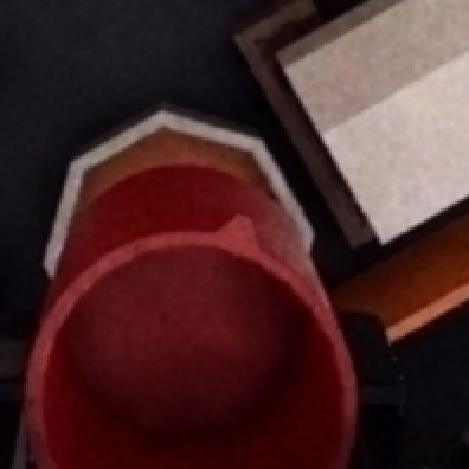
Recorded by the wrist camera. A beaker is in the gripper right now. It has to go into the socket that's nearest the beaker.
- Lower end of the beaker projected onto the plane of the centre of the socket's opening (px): (181, 214)
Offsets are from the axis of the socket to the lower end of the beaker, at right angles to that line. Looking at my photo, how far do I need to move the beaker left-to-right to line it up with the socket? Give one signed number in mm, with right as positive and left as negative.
-1.1 mm
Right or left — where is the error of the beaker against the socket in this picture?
Right
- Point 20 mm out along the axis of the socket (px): (179, 282)
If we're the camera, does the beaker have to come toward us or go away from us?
away from us
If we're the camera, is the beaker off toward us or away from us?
toward us
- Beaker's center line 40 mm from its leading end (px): (189, 398)
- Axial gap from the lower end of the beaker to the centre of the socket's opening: 5.09 cm
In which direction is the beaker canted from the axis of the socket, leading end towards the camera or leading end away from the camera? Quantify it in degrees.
Away, 2°
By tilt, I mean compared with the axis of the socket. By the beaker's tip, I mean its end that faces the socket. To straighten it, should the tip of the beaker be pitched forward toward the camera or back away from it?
The tip should be pitched forward toward the camera.
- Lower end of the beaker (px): (184, 300)
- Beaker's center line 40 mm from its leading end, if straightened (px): (187, 405)
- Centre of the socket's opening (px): (178, 250)
